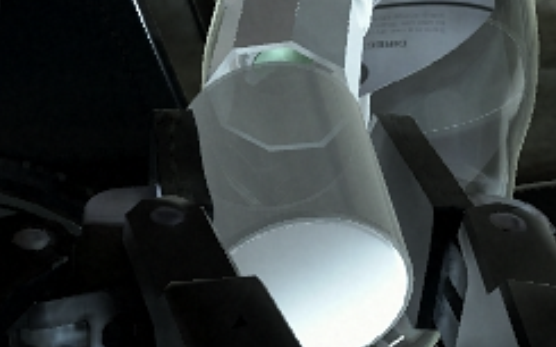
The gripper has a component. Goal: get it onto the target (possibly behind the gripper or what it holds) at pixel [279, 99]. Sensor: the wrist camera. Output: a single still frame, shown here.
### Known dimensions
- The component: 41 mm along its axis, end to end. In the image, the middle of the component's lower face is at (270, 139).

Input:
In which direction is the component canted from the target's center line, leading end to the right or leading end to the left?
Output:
left

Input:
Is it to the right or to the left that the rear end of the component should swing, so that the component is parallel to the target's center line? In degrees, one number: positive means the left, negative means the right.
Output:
14

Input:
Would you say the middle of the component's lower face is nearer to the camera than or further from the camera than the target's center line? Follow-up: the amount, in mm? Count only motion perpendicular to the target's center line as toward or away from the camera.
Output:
1.7 mm further

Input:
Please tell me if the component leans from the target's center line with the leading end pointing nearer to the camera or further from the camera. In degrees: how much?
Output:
10° further
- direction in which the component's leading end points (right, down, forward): [-0.02, -0.55, 0.84]
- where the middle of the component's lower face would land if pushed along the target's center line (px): (276, 104)
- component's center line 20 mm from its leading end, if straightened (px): (256, 219)
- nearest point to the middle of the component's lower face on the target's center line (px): (273, 134)
